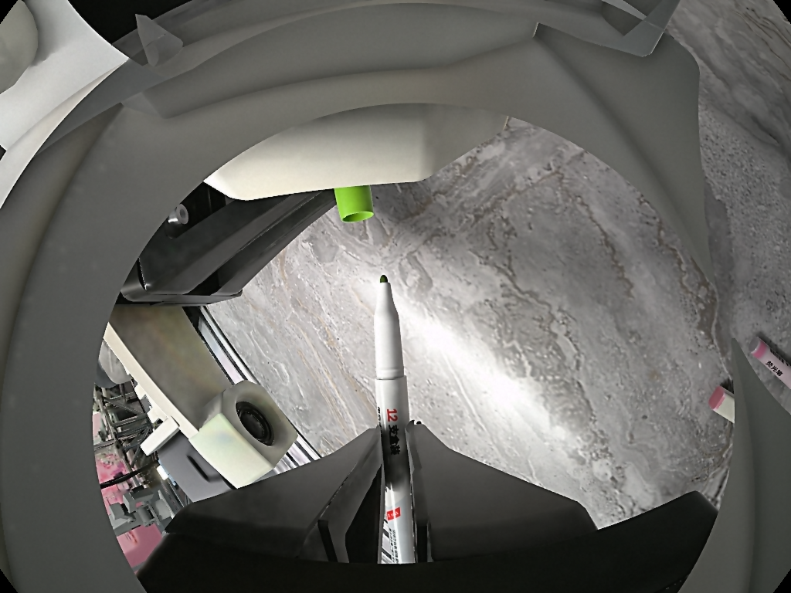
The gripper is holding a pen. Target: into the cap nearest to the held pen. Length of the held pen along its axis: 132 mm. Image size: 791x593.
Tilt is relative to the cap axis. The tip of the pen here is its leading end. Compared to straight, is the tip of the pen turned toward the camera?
No
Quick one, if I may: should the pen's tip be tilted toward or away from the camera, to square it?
Toward
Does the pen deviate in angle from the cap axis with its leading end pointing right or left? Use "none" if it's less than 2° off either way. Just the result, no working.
Right
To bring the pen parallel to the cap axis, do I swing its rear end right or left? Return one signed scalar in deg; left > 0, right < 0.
-7.5
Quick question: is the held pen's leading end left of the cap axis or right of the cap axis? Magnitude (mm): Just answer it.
Right, 4.6 mm
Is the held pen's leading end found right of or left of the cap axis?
Right
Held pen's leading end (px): (383, 274)
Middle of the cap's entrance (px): (357, 217)
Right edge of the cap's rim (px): (372, 214)
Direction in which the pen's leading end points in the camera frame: [-0.07, -0.99, 0.10]
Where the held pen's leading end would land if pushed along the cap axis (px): (371, 214)
